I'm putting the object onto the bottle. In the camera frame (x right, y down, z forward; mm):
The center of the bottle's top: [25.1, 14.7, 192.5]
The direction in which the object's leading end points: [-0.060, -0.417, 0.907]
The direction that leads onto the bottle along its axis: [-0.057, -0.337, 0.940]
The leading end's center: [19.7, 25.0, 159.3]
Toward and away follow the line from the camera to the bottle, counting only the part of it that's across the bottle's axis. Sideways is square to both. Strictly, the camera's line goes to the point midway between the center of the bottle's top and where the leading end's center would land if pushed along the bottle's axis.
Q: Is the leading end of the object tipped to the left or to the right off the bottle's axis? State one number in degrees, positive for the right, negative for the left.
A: 2

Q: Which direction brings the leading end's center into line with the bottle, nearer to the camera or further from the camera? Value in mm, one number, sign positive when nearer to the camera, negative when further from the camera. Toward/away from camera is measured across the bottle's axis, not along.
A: -4.1

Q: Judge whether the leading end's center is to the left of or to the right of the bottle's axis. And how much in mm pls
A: left, 6.3 mm

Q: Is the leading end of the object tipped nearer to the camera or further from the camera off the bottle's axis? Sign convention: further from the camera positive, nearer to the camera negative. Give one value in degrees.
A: -5
